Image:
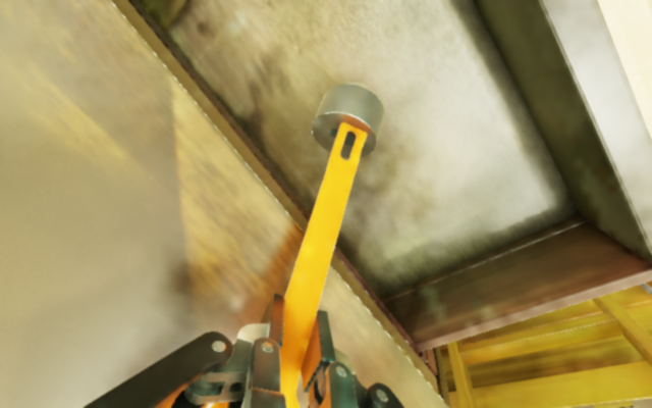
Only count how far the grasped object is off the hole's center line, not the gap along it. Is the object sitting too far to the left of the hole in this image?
No
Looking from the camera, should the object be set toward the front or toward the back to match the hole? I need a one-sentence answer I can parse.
It should be set toward the back.
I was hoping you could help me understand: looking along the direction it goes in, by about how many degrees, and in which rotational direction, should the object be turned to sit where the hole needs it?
6° clockwise
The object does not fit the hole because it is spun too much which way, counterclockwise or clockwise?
counterclockwise
